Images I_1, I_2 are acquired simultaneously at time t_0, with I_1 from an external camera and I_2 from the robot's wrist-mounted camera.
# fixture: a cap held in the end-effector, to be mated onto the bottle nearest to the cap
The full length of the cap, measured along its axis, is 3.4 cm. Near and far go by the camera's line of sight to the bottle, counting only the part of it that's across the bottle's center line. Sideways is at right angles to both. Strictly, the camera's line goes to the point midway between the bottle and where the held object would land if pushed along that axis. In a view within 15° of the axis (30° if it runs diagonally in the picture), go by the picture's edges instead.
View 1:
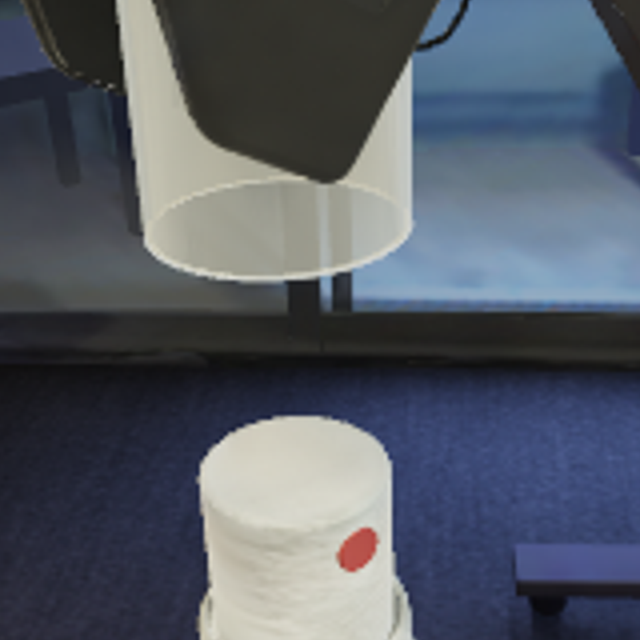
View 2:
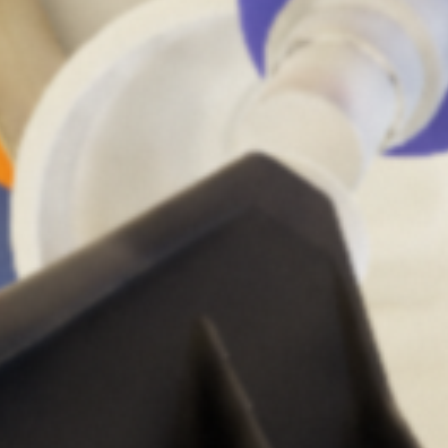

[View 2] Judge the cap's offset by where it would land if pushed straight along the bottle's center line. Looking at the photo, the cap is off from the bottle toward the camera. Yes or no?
Yes

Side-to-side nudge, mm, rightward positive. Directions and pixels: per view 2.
-2.8 mm
